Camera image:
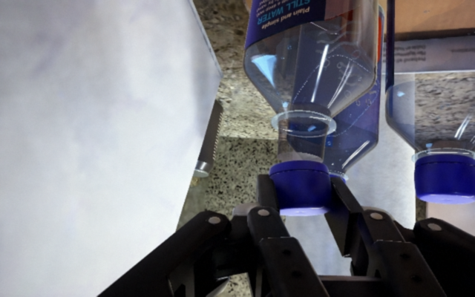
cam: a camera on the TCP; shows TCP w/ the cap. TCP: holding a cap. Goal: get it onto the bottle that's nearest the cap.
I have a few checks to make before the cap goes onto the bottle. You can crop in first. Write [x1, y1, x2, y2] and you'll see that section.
[250, 120, 360, 230]
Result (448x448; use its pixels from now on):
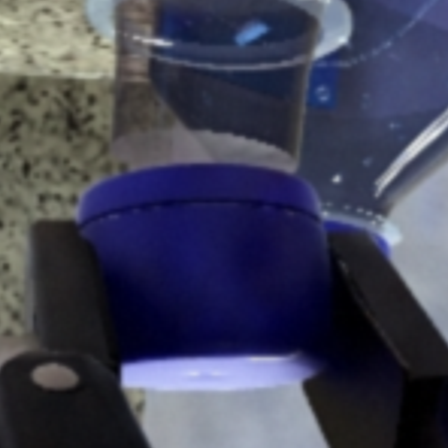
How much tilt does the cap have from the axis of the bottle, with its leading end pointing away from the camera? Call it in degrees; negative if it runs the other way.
1
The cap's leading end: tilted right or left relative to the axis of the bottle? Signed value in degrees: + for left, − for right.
8
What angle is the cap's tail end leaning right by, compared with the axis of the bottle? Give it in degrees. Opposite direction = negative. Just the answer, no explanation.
8
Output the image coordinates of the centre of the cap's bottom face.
(195, 196)
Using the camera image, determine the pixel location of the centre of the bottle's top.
(202, 159)
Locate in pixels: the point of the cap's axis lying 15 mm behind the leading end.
(201, 317)
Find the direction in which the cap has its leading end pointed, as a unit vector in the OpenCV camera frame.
[0.01, -0.94, 0.33]
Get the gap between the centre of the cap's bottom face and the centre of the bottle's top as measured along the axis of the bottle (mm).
4.4
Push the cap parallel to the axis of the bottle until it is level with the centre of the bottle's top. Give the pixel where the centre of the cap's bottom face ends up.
(198, 162)
